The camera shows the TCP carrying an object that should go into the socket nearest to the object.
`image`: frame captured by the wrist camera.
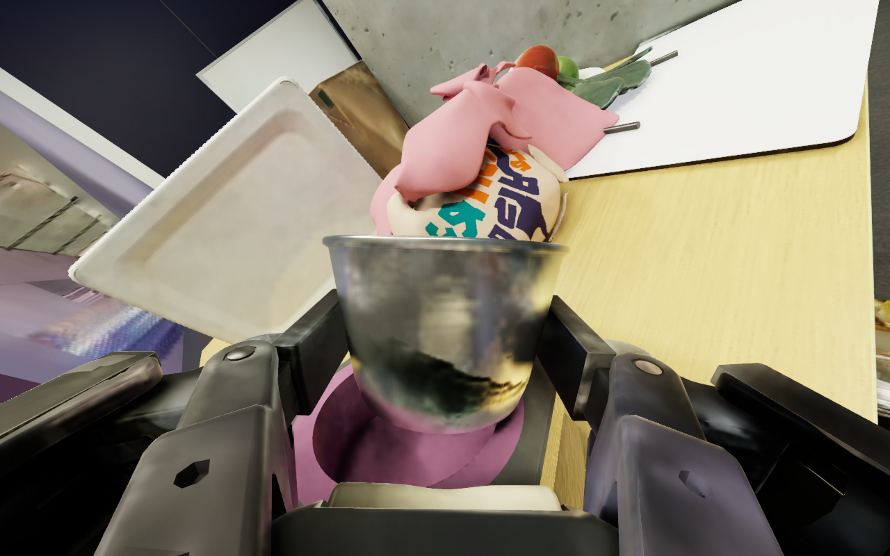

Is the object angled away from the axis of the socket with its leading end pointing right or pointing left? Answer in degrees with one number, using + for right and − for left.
-10.7
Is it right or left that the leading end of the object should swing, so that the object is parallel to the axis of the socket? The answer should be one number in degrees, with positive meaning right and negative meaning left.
10.7
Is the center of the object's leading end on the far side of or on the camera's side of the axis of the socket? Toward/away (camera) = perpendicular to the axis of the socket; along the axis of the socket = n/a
Camera's side
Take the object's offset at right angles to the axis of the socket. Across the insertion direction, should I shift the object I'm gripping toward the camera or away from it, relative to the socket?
I should shift it away from the camera.
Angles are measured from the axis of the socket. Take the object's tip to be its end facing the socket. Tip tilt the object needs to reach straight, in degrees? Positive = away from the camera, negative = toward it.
+9.7°
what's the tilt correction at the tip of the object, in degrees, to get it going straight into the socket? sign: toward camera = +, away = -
-9.7°
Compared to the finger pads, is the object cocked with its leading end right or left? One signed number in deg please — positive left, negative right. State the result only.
0.3
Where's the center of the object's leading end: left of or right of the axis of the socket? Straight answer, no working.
Right
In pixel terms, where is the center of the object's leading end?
(440, 384)
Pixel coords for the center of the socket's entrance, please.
(409, 396)
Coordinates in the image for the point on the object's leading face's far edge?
(430, 354)
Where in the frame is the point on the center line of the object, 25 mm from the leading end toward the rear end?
(443, 319)
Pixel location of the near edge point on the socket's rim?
(417, 489)
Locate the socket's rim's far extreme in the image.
(406, 349)
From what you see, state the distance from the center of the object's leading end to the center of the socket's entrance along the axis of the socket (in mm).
7.9
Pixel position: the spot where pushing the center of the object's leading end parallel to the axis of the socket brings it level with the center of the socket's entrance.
(443, 401)
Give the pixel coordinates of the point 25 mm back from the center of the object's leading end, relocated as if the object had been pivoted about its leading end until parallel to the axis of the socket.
(432, 324)
